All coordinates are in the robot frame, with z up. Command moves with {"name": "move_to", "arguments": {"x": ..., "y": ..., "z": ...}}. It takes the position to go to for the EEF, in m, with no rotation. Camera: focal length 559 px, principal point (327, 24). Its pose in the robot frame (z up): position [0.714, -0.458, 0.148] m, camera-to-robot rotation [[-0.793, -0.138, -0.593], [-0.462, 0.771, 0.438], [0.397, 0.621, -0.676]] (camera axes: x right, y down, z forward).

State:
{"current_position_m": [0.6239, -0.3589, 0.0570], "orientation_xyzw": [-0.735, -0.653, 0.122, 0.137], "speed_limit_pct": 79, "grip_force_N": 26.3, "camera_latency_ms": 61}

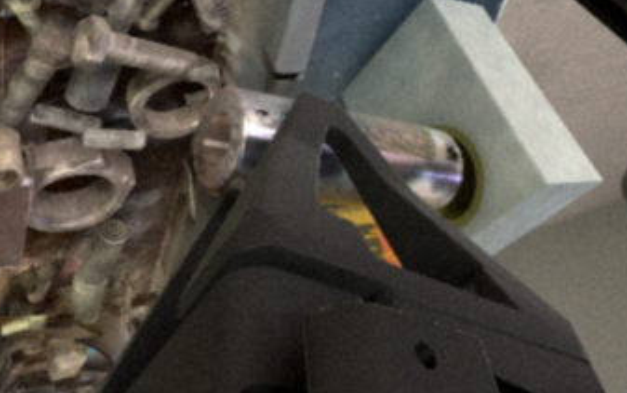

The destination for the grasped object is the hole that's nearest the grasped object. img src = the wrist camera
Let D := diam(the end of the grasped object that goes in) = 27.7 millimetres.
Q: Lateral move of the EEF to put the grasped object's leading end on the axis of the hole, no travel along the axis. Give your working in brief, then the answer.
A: Now at [0.6239, -0.3589, 0.0570]
Move by [0.0000, 0.0055, -0.0011]
x: 0.6239 + 0.0000 = 0.6239
y: -0.3589 + 0.0055 = -0.3534
z: 0.0570 - 0.0011 = 0.0559
So: {"name": "move_to", "arguments": {"x": 0.6239, "y": -0.3534, "z": 0.0559}}
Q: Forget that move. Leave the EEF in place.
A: {"name": "move_to", "arguments": {"x": 0.6239, "y": -0.3589, "z": 0.0570}}
